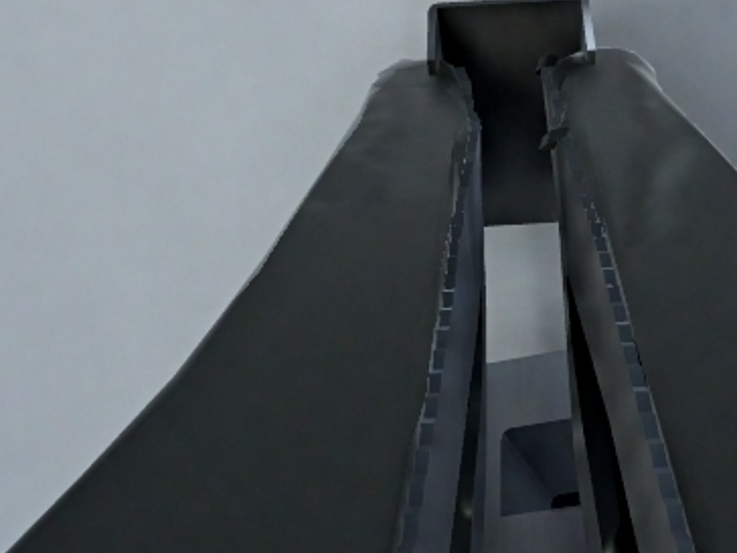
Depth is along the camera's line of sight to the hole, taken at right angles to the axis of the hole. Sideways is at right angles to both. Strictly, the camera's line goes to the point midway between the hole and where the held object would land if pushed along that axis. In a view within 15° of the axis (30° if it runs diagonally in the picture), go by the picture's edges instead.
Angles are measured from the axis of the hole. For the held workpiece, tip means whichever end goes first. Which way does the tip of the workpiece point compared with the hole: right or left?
Left
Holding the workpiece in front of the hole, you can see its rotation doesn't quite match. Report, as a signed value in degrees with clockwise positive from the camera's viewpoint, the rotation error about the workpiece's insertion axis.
-2 degrees
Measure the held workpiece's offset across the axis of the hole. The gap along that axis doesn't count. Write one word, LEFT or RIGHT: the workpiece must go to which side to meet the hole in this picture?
LEFT
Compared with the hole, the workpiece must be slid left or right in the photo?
Left
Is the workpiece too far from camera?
Yes
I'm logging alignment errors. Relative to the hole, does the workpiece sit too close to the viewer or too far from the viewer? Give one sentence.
It sits too far from the viewer.
